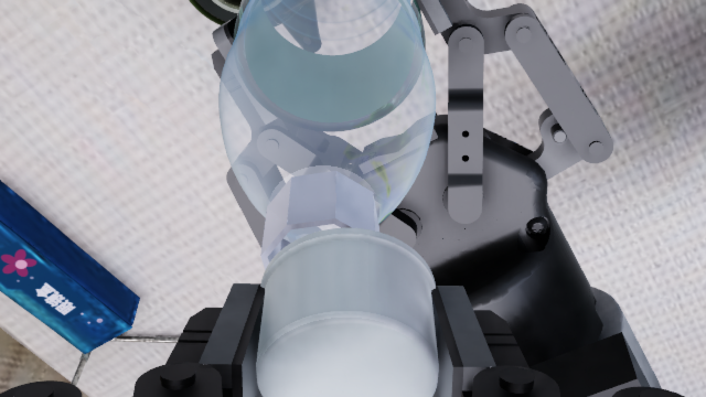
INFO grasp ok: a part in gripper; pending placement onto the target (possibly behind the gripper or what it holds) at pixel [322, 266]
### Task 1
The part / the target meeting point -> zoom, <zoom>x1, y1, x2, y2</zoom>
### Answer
<zoom>140, 40, 490, 390</zoom>
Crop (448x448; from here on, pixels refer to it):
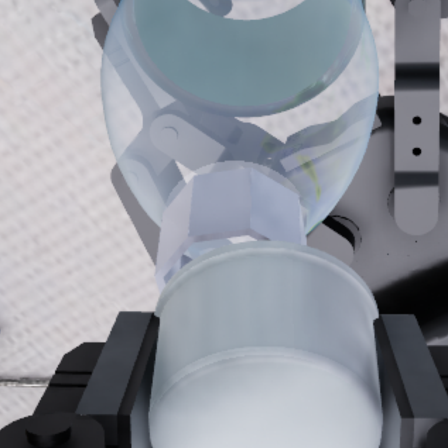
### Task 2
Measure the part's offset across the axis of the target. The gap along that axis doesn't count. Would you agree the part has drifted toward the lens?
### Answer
Yes
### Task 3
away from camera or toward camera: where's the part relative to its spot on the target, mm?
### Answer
toward camera, 9.2 mm
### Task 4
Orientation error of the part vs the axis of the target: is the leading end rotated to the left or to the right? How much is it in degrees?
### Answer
0 degrees
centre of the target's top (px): (233, 289)
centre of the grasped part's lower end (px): (266, 325)
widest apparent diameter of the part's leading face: 224 px
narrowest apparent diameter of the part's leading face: 161 px
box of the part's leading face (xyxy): [154, 239, 378, 400]
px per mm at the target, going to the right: 5.8
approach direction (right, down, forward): [0.00, -0.60, 0.80]
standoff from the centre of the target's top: 18.3 mm
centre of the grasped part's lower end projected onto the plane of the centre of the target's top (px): (266, 249)
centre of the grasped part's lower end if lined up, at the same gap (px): (230, 367)
